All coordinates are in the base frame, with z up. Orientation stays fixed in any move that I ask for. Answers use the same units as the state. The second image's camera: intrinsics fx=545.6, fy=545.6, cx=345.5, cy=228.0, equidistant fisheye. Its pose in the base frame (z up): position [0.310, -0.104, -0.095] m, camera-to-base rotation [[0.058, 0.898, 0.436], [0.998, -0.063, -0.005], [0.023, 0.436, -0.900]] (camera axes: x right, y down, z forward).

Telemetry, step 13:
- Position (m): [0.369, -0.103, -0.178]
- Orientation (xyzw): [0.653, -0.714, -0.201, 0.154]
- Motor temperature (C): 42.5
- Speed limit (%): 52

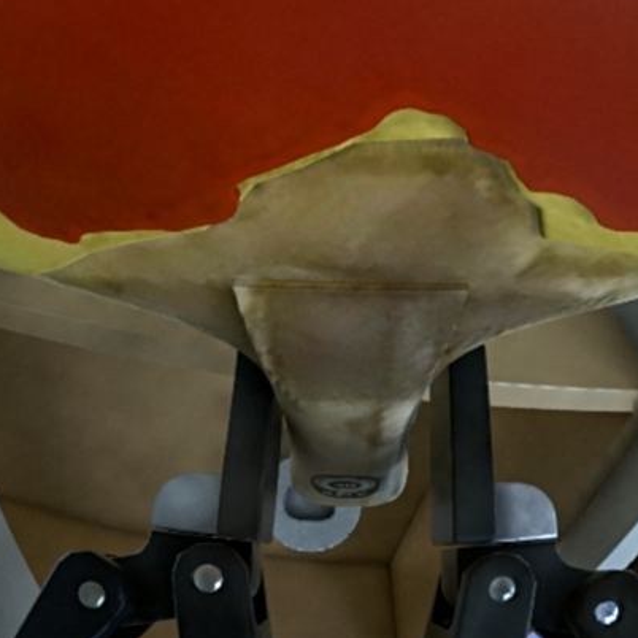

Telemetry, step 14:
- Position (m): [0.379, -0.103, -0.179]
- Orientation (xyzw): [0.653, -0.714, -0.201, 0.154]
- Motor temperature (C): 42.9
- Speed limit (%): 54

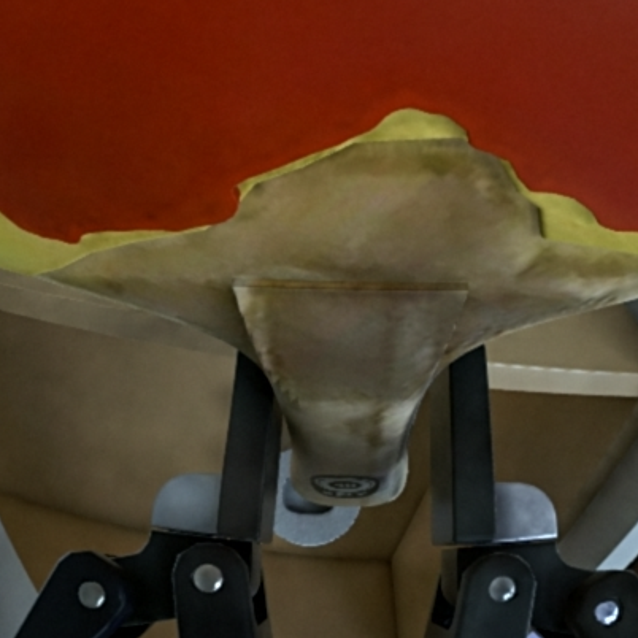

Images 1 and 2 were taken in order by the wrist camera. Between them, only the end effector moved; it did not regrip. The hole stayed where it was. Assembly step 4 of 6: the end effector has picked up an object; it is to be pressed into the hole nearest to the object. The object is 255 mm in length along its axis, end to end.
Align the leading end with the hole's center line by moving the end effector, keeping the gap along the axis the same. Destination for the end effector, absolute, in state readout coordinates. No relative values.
[0.380, -0.107, -0.177]
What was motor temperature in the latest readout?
42.9 C
